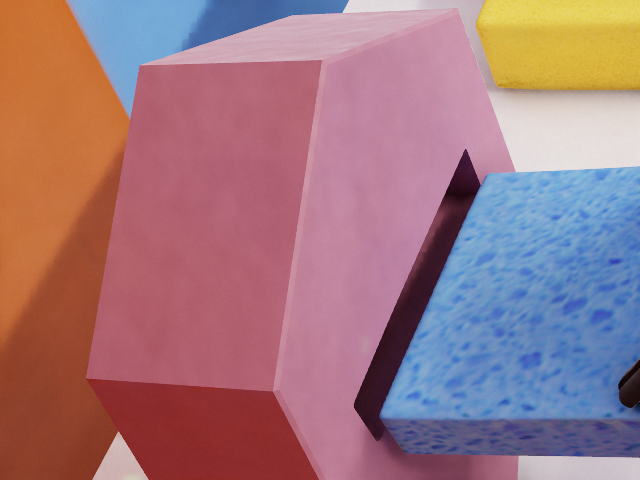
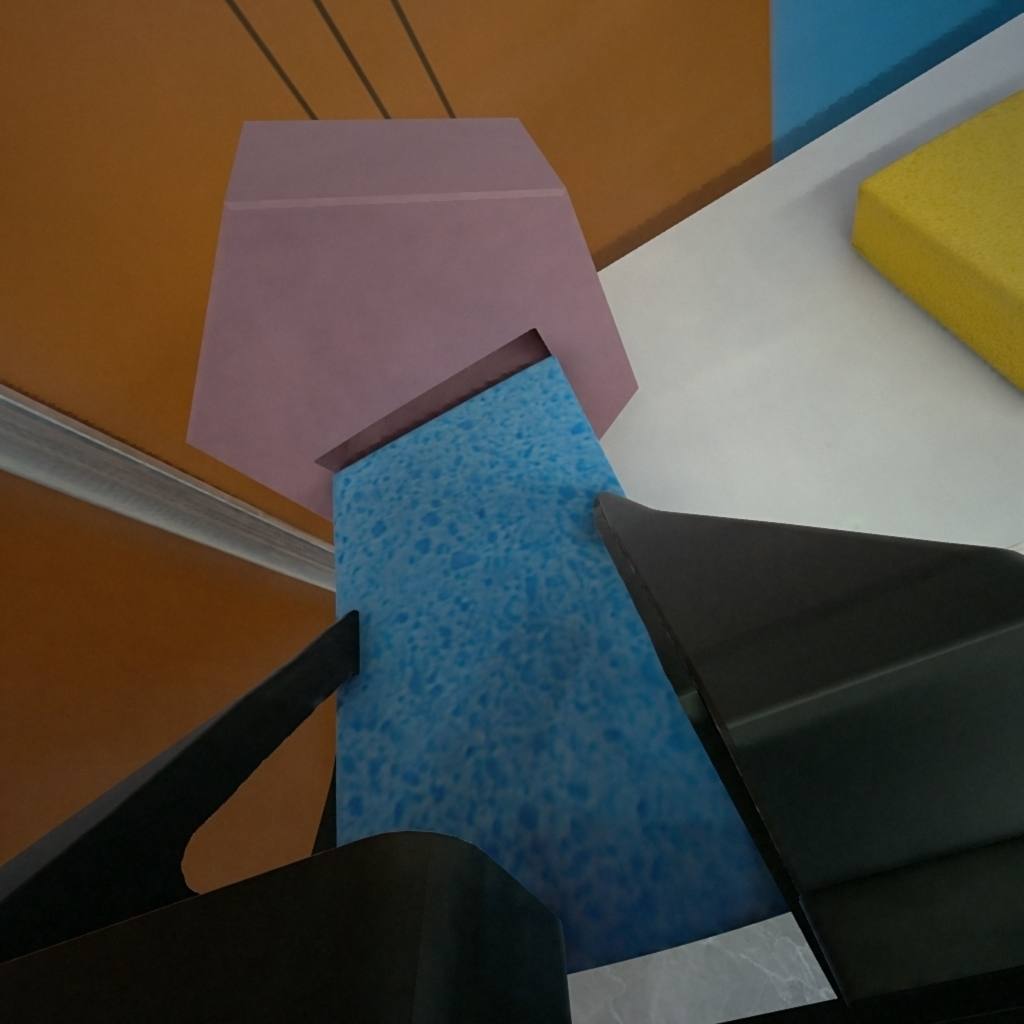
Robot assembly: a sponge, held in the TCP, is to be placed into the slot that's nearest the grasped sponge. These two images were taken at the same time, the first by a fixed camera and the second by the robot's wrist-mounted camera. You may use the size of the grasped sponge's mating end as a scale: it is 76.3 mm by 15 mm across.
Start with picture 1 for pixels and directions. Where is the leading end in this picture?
(441, 310)
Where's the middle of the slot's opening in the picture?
(422, 291)
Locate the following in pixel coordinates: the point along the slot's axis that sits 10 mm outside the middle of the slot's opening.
(464, 293)
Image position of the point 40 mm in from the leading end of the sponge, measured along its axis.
(614, 307)
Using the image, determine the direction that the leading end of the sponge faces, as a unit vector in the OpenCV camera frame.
[-0.87, 0.03, 0.49]
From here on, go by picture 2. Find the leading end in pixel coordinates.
(447, 430)
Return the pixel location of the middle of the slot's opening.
(431, 414)
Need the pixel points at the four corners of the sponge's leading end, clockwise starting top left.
(332, 472), (551, 350), (568, 387), (363, 496)
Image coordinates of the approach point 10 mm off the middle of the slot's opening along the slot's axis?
(436, 438)
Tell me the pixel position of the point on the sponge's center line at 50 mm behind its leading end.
(478, 570)
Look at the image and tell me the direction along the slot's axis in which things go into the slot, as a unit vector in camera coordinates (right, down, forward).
[-0.23, -0.80, 0.55]
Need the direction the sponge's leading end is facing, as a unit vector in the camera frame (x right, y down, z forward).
[-0.23, -0.77, 0.60]
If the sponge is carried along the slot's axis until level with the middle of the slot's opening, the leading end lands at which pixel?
(446, 425)
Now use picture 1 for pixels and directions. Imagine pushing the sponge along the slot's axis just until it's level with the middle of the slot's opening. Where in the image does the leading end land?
(433, 309)
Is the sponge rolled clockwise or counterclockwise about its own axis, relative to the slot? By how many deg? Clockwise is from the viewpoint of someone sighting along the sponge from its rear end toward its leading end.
Clockwise, 2°
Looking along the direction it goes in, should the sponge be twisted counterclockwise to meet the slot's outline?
Yes.
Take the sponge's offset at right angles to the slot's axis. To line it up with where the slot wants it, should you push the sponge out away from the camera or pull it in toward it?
Pull in
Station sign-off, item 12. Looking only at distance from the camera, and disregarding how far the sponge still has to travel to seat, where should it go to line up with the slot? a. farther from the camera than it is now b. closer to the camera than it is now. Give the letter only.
b
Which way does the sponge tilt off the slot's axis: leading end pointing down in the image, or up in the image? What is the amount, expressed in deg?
Down, 3°
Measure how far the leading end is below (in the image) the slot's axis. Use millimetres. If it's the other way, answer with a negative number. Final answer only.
3.9
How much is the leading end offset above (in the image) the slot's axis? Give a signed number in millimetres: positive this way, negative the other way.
-3.9
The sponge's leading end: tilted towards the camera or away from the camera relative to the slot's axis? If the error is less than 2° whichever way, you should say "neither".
neither
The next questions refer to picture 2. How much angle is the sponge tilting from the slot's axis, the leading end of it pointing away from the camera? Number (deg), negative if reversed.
3
